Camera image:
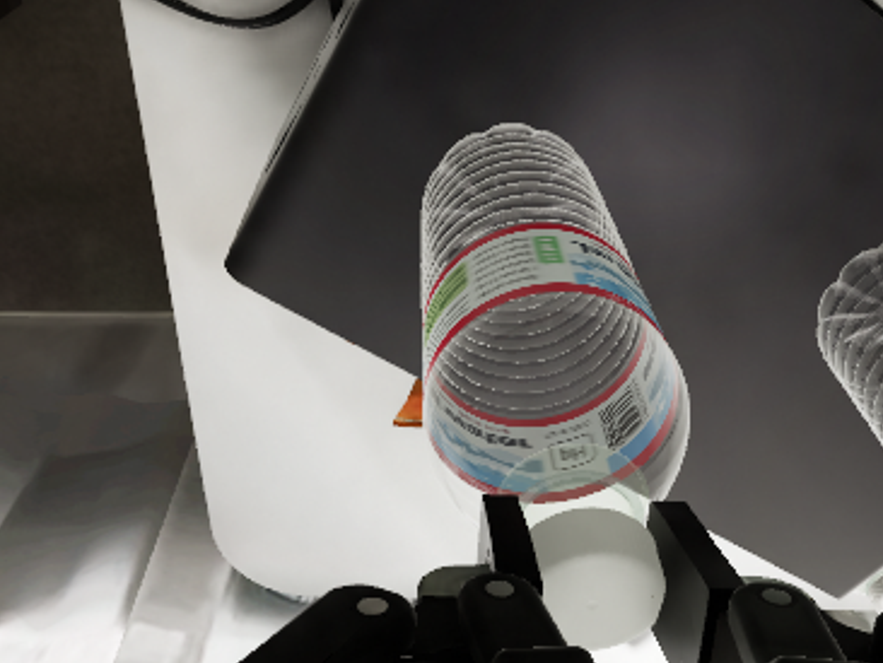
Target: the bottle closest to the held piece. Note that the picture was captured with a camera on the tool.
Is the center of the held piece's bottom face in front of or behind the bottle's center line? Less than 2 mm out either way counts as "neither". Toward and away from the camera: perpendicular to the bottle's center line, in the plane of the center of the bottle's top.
In front
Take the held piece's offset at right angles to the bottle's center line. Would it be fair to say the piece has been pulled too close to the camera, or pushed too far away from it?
pulled
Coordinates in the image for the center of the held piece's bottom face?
(583, 562)
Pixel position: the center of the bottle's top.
(576, 528)
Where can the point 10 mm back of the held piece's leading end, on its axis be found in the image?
(591, 600)
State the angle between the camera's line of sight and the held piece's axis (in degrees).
45°
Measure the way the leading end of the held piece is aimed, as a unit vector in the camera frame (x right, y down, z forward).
[0.01, -0.61, 0.79]
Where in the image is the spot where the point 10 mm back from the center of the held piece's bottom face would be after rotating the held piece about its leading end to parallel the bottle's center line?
(591, 600)
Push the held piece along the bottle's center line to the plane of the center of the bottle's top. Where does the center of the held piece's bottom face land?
(573, 516)
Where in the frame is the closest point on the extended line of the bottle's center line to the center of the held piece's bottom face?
(585, 574)
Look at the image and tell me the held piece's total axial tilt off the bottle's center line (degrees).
0°
